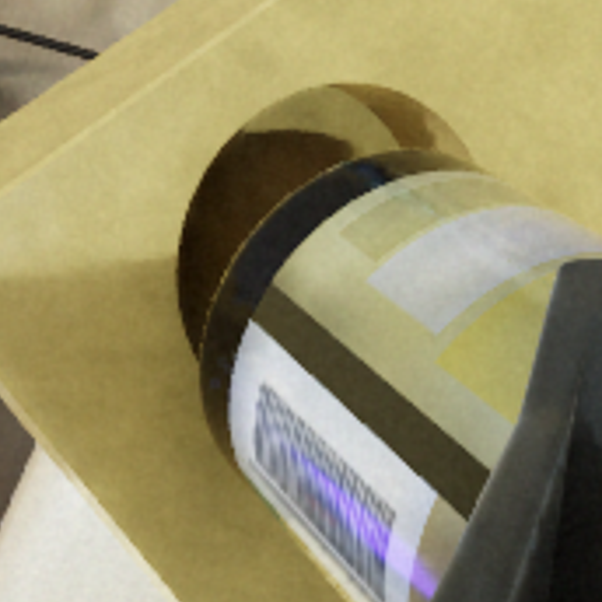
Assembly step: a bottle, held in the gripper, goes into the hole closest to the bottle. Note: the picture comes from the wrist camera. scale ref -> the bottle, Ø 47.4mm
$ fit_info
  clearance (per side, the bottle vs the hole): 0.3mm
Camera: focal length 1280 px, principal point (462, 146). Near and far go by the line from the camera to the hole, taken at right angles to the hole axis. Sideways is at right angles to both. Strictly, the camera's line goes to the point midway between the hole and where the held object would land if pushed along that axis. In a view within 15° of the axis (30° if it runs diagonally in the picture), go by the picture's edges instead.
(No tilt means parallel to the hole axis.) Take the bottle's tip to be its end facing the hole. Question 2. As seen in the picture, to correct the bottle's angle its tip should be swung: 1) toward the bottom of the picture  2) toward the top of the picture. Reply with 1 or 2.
1
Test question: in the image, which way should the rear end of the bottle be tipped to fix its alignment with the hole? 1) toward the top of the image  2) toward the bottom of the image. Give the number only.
1
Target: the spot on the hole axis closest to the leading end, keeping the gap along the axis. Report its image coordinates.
(398, 276)
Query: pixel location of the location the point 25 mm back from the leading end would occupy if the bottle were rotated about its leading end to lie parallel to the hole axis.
(476, 365)
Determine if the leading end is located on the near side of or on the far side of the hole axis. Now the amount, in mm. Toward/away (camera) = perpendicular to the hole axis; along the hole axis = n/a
Near side, 2.3 mm
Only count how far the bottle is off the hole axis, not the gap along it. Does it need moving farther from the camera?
Yes.
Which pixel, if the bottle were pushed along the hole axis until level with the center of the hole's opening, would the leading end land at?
(316, 300)
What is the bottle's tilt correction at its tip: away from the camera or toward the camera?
The tip needs 8° away from the camera.
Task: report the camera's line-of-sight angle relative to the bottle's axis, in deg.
41°
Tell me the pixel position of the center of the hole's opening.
(346, 260)
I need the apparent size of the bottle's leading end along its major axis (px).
371 px
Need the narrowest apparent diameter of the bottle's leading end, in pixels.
277 px
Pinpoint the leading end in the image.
(365, 320)
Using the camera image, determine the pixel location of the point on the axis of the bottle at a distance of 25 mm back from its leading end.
(482, 414)
